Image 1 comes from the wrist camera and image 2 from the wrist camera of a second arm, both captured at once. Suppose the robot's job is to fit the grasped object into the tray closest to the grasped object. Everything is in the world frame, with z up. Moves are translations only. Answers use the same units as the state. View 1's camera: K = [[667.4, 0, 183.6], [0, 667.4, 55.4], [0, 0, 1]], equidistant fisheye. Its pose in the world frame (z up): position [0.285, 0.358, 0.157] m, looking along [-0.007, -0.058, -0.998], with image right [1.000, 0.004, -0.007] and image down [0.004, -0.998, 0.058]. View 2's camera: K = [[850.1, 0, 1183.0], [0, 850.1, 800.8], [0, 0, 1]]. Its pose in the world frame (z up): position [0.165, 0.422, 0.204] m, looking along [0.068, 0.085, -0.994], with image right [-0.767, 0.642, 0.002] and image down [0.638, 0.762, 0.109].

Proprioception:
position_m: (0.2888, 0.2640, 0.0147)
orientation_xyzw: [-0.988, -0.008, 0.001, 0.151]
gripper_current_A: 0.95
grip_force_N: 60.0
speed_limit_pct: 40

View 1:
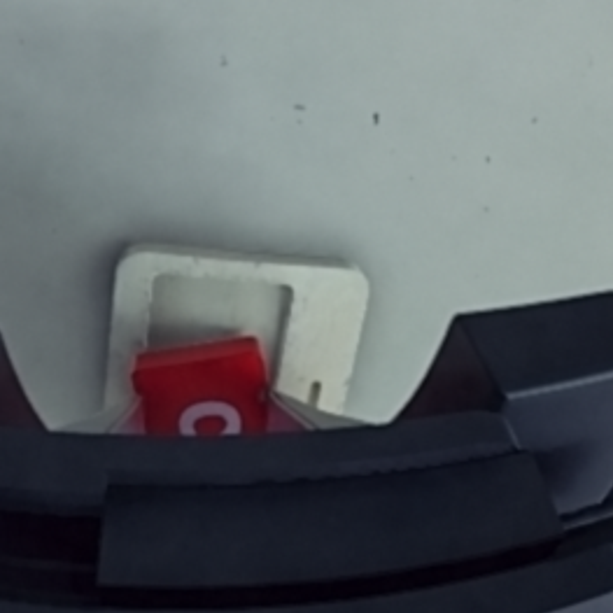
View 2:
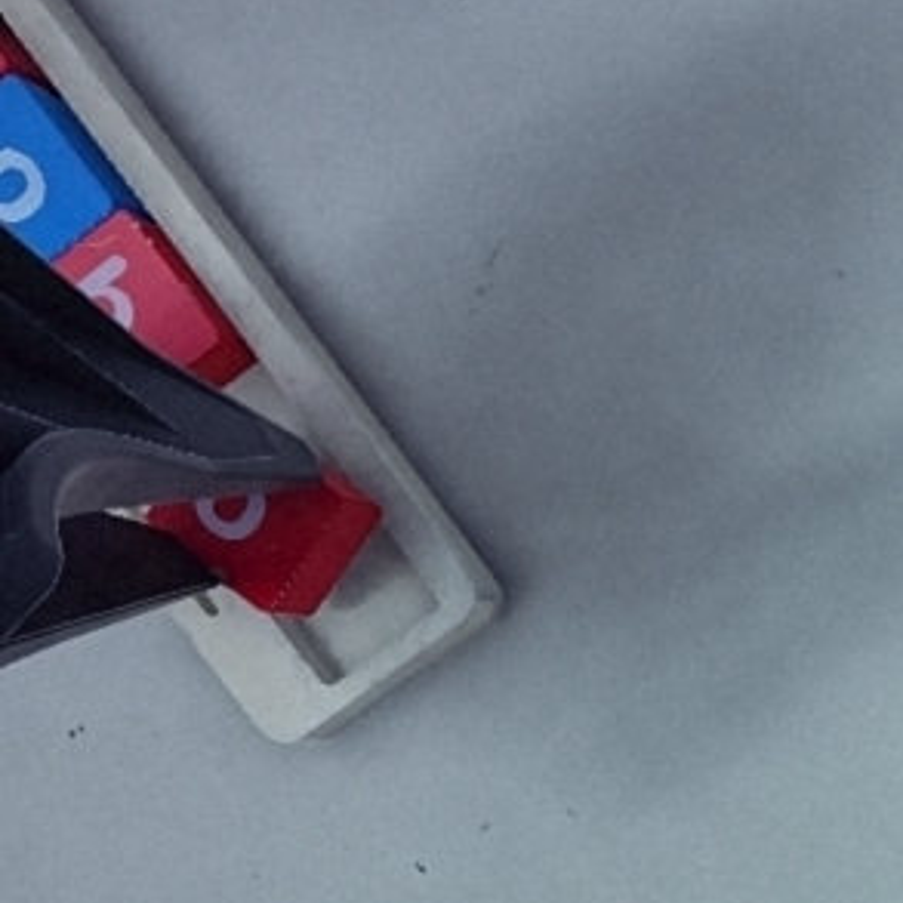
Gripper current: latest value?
0.95 A
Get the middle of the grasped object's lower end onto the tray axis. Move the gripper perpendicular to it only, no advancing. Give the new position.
(0.2890, 0.2625, 0.0147)
